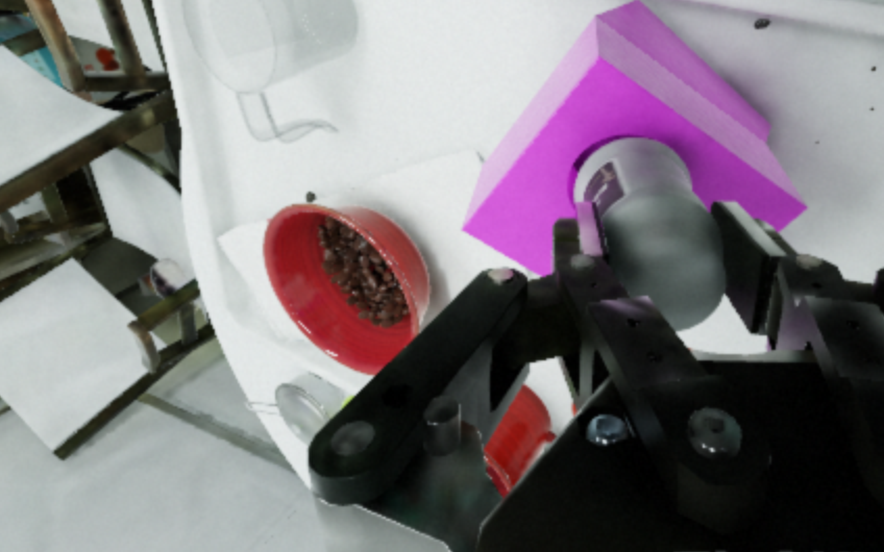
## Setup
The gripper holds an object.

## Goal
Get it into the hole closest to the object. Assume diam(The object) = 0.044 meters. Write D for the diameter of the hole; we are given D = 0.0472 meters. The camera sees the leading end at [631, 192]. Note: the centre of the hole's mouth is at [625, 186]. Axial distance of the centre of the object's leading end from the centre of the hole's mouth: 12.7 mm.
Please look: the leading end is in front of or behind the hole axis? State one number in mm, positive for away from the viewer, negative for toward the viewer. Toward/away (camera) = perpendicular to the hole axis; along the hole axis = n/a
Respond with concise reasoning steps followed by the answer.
Leading end at [631, 192], hole at [625, 186]
Gap along the axis ≈ 12.7 mm
Pushed straight in, it lands at [629, 175]
Its miss has a component of 10.6 px toward the viewer
Scale that way ≈ 2.12 px/mm
Offset = 10.6 / 2.12 = 5.0 mm
So: -5.0
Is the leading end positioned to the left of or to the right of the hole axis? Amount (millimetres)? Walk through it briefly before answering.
Leading end at [631, 192], hole at [625, 186]
Gap along the axis ≈ 12.7 mm
Pushed straight in, it lands at [629, 175]
Its miss has a component of 5.5 px to the right
Scale that way ≈ 2.51 px/mm
Offset = 5.5 / 2.51 = 2.2 mm
So: right, 2.2 mm
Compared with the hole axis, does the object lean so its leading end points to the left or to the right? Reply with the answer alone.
left
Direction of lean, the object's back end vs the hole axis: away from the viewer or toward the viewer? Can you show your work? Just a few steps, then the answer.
If it were straight, the object would be seen about 32° from end-on
It's seen about 23° from end-on
Its back end leans 32 - 23 = 9° toward the viewer, so its leading end points away from the viewer
So: toward
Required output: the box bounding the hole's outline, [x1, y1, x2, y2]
[567, 134, 684, 233]
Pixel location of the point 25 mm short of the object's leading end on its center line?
[643, 219]
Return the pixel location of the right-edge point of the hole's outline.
[684, 178]
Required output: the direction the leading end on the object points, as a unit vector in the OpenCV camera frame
[0.02, -0.34, 0.94]
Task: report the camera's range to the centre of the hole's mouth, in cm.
22.1 cm
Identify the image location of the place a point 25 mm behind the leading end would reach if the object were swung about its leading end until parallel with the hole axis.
[637, 230]
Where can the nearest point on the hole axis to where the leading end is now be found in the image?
[627, 203]
